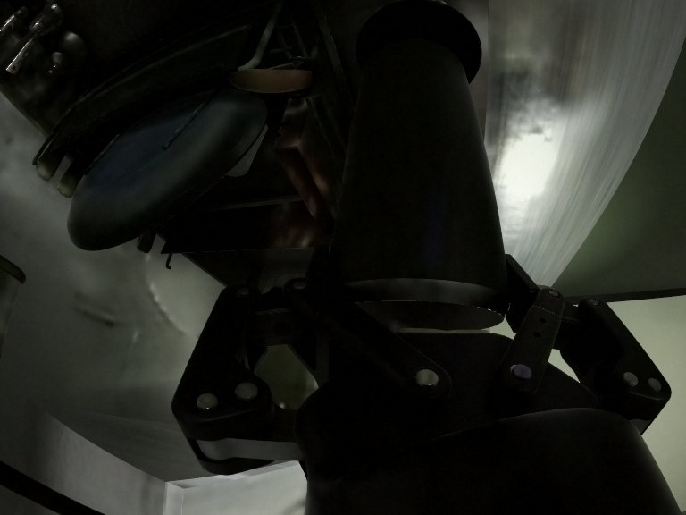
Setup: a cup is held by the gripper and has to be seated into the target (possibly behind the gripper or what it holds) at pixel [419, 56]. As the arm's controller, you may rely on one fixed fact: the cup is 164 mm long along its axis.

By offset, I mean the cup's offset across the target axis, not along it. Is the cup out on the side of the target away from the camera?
Yes
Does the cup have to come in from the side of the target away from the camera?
Yes
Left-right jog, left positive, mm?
-5.7 mm
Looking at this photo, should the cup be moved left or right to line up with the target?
It should be moved right.
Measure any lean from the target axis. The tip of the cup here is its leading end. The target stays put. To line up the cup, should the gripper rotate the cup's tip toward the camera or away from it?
Rotate the tip 5° away from the camera.
